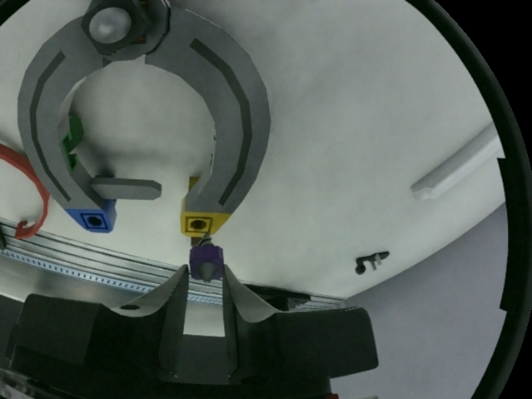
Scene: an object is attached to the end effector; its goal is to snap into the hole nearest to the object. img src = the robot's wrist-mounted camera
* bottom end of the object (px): [206, 233]
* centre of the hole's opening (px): [198, 225]
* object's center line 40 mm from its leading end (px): [207, 277]
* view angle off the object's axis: 41°

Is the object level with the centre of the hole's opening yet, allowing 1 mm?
no
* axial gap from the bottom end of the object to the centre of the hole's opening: 8.1 mm
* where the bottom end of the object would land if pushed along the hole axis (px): [206, 224]
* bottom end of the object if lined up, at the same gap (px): [198, 234]

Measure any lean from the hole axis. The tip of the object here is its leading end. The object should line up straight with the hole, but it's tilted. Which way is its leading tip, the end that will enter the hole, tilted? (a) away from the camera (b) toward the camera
a

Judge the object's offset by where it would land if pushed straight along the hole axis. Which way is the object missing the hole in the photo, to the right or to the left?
It's missing it to the right.
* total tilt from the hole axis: 14°
